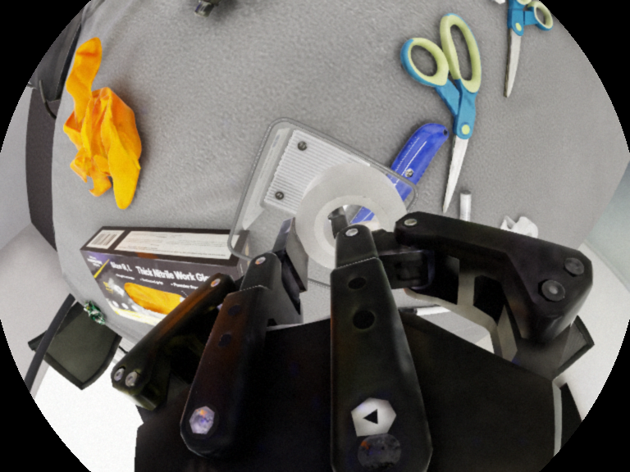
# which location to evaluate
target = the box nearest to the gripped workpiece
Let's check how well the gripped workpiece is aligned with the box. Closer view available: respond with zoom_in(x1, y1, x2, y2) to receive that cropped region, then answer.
zoom_in(200, 30, 550, 380)
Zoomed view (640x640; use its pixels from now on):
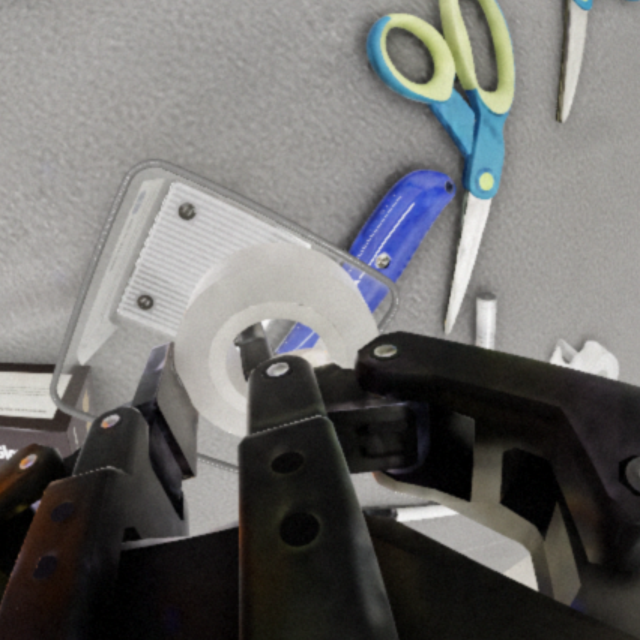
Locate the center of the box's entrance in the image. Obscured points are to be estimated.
[216, 351]
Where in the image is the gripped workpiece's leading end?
[276, 331]
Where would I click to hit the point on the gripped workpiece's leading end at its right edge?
[366, 322]
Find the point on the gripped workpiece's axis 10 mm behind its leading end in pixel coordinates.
[277, 348]
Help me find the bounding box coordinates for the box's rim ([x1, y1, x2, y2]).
[50, 157, 404, 480]
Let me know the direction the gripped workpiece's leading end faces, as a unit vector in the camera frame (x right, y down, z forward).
[0.11, -0.56, 0.82]
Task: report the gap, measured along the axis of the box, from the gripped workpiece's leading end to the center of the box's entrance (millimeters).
13 mm
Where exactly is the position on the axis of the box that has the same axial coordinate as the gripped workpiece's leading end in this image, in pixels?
[217, 372]
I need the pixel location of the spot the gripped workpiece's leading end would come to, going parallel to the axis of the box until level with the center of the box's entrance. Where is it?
[270, 313]
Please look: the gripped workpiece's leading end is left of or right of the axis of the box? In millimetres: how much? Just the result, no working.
Right, 20 mm
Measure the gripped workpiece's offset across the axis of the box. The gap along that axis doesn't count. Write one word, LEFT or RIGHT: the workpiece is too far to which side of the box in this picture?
RIGHT
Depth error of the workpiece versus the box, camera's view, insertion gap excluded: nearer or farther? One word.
nearer
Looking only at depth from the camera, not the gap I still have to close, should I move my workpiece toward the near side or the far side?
Toward the far side.
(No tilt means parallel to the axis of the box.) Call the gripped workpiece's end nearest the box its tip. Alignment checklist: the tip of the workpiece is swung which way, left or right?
right
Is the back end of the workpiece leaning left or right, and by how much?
Left, 7.3°
